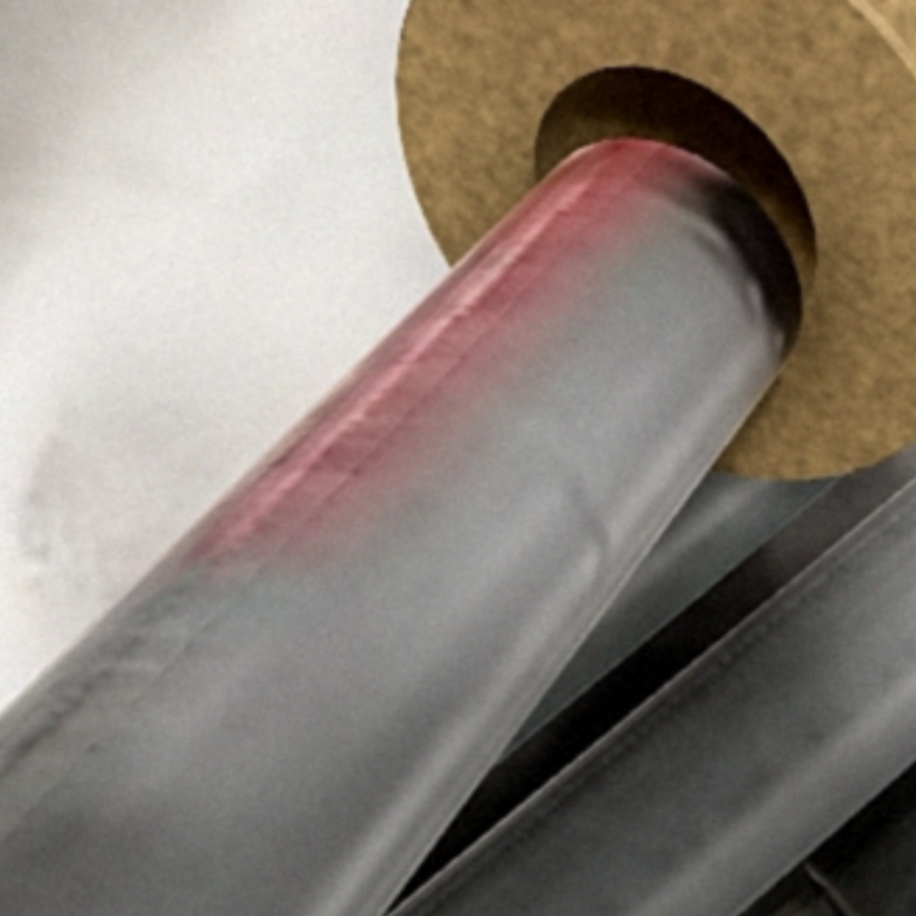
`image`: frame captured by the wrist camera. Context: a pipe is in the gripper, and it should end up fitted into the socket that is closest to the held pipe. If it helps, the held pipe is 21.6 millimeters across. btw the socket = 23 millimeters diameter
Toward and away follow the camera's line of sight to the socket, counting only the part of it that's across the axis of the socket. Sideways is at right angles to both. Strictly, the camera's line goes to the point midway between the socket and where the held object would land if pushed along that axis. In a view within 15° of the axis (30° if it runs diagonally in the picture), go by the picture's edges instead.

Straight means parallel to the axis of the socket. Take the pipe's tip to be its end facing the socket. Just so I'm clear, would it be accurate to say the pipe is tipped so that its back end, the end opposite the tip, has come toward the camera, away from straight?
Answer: Yes

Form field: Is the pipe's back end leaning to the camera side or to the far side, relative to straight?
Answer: The back end leans 4° to the camera side.

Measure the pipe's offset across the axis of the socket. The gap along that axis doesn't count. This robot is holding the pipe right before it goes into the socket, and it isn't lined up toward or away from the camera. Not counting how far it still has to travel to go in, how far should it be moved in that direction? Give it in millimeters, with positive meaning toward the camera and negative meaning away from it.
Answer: +3 mm

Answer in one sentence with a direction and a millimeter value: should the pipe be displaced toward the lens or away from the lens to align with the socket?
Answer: It should be displaced 3 mm toward the lens.

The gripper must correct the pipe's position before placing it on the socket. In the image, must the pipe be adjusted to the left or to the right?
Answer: To the left

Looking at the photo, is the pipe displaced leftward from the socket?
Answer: No

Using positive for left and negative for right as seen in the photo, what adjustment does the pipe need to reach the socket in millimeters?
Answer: +3 mm
